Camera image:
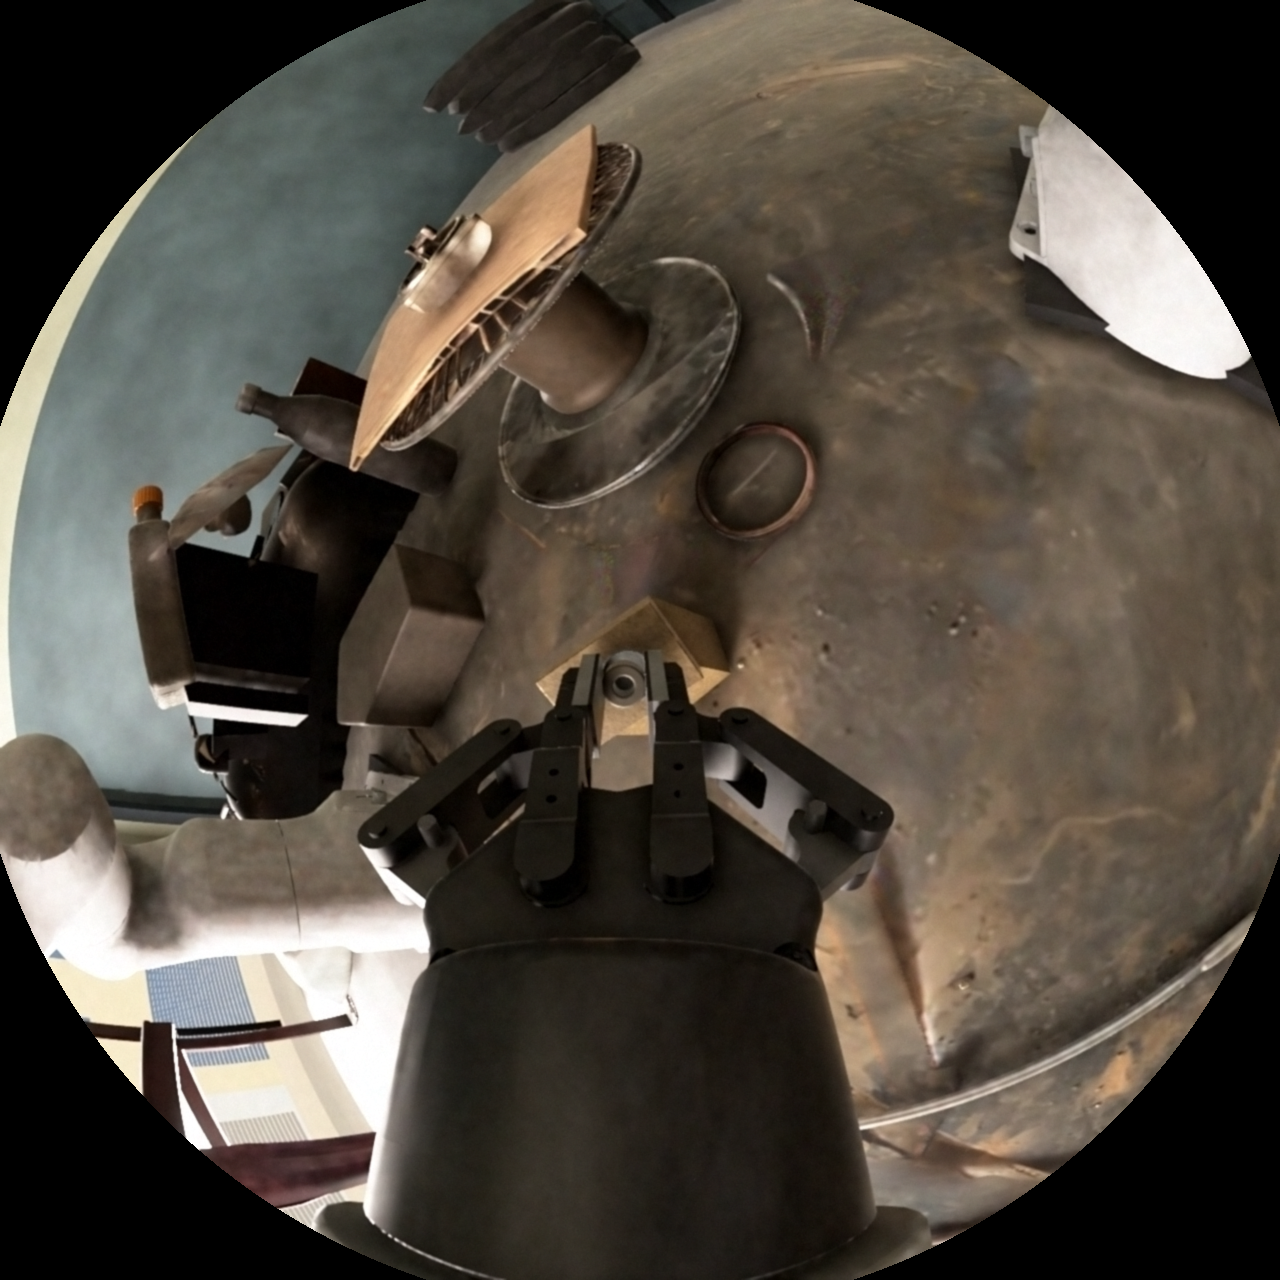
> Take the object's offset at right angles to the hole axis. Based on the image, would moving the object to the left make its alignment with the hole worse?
Yes

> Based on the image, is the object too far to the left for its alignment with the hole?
Yes

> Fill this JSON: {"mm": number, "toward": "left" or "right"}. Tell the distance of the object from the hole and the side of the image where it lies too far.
{"mm": 2, "toward": "left"}

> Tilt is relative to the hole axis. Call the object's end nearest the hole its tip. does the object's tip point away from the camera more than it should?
yes

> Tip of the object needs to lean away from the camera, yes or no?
No

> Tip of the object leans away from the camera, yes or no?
Yes
